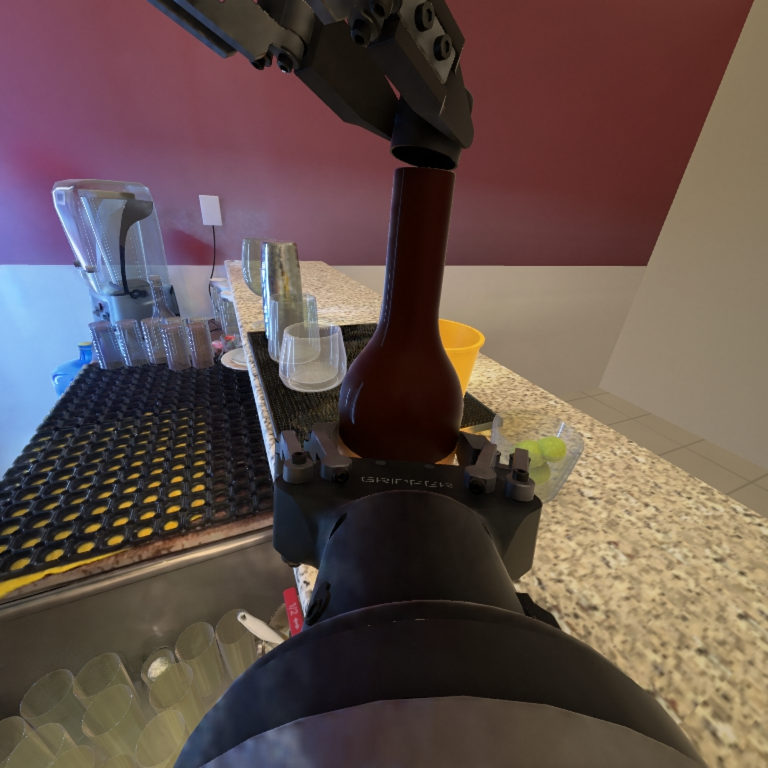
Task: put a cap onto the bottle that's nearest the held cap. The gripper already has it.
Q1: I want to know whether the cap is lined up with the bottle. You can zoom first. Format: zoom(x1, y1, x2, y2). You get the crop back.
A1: zoom(360, 100, 470, 210)
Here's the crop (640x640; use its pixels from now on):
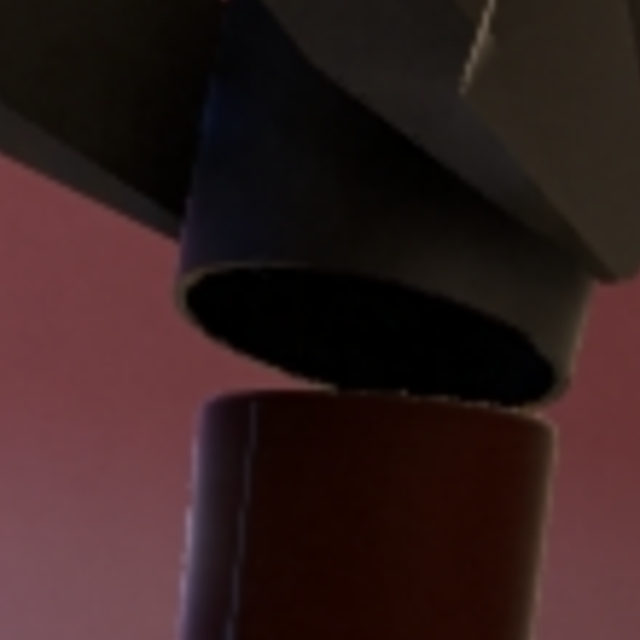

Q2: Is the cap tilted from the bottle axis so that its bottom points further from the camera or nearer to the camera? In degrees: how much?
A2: nearer, 8°

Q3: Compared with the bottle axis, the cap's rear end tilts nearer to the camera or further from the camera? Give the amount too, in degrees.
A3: further, 8°

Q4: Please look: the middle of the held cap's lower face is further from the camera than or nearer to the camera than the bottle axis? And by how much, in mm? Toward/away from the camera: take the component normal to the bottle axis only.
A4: Unclear from this view: somewhere between 8.0 mm nearer and 10.0 mm further. A closer look or another angle would help.

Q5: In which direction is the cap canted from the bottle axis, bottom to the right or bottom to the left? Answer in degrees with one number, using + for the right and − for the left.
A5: -8

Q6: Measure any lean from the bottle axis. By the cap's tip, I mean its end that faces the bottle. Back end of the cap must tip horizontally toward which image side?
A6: Left

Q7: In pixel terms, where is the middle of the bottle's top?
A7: (378, 412)

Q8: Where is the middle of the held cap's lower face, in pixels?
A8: (370, 343)

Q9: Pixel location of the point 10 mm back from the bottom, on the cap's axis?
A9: (404, 190)

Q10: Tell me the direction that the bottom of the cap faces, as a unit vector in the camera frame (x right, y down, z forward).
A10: [-0.21, 0.92, 0.33]

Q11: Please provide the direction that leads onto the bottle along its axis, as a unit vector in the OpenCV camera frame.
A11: [-0.07, 0.89, 0.46]

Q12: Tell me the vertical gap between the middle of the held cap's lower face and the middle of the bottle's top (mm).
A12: 4.2 mm

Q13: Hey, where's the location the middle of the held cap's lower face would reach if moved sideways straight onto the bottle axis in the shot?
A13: (384, 347)

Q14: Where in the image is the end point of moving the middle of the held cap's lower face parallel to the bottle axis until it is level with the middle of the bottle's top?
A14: (363, 408)
